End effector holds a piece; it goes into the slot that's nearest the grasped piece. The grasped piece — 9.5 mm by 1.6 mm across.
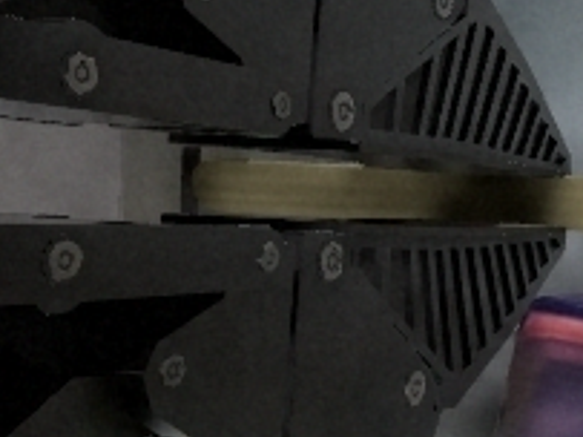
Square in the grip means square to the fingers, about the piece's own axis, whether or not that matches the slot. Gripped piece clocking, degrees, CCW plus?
+19°
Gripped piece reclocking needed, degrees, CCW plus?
-19°
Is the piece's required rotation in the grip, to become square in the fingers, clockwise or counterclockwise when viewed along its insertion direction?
Clockwise
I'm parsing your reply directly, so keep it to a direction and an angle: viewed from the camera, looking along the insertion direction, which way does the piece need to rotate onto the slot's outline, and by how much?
clockwise 16°
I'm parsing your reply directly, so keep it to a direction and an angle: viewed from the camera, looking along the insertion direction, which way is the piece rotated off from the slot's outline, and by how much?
counterclockwise 16°
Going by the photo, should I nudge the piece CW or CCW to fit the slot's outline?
Nudge it 16° CW.
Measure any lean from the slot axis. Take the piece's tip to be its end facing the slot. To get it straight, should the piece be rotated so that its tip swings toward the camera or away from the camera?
Toward the camera
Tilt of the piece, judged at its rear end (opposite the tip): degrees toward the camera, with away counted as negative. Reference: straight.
2°
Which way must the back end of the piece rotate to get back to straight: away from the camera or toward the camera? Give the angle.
Away from the camera, 2°
